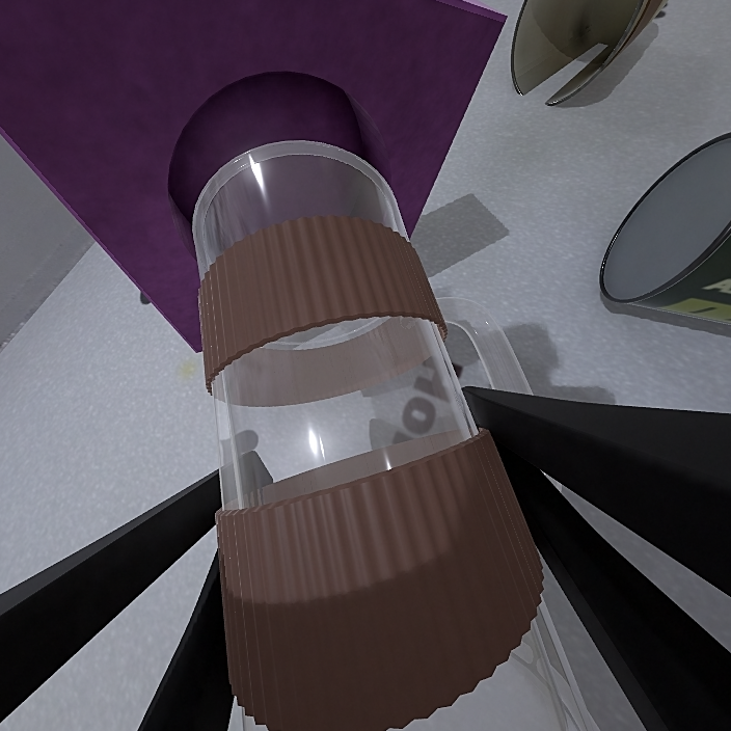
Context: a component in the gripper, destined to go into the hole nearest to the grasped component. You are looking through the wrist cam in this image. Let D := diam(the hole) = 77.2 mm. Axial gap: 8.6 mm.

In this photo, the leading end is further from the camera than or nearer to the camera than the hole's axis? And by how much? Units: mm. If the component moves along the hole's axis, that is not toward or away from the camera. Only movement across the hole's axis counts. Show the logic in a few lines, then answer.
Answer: Leading end at [308, 252], hole at [300, 225]
Gap along the axis ≈ 8.6 mm
Pushed straight in, it lands at [300, 237]
Its miss has a component of 11.0 px further from the camera
Scale that way ≈ 2.28 px/mm
Offset = 11.0 / 2.28 = 4.8 mm
=> further, 4.8 mm

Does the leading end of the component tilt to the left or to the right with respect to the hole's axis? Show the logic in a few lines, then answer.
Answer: Leading end at [308, 252]
50 mm back along its center line: [338, 374]
If it were straight, that would be at [366, 363]
The difference has a component of 29.9 px to the left
At about 3.23 px/mm, that's 29.9 / 3.23 = 9.3 mm
Its back end leans asin(9.3 / 50) = 11° that way, so its leading end points to the right
=> right
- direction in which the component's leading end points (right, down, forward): [-0.26, -0.90, 0.34]
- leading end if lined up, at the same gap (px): [308, 240]
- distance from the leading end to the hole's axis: 5.2 mm
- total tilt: 11°
